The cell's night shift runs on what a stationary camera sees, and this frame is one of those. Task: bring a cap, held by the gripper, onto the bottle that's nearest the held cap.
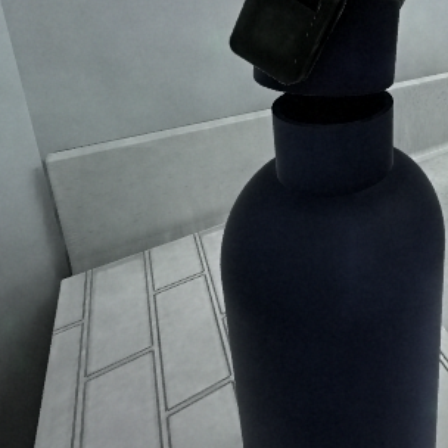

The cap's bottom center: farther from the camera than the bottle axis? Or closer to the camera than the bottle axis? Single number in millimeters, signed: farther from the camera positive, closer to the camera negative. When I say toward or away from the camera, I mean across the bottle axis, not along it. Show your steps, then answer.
Bottom at (326, 79), bottle at (334, 101)
Gap along the axis ≈ 5.7 mm
Pushed straight on, it lands at (327, 96)
Its miss has a component of 5.0 px farther from the camera
Scale that way ≈ 1.19 px/mm
Offset = 5.0 / 1.19 = 4.2 mm
So: 4.2
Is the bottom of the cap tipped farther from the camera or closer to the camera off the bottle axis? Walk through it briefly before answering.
If it were straight, the cap would be seen about 71° from end-on
It's seen about 77° from end-on
Its top leans 77 - 71 = 6° farther from the camera, so its bottom points closer to the camera
So: closer
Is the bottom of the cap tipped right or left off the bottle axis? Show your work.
Bottom at (326, 79)
10 mm back along its center line: (328, 48)
If it were straight, that would be at (325, 49)
The difference has a component of 3.1 px right
At about 3.33 px/mm, that's 3.1 / 3.33 = 0.9 mm
Its top leans asin(0.9 / 10) = 5° that way, so its bottom points left
So: left
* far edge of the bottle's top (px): (333, 81)
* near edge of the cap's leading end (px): (327, 97)
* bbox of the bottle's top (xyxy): [271, 81, 393, 127]
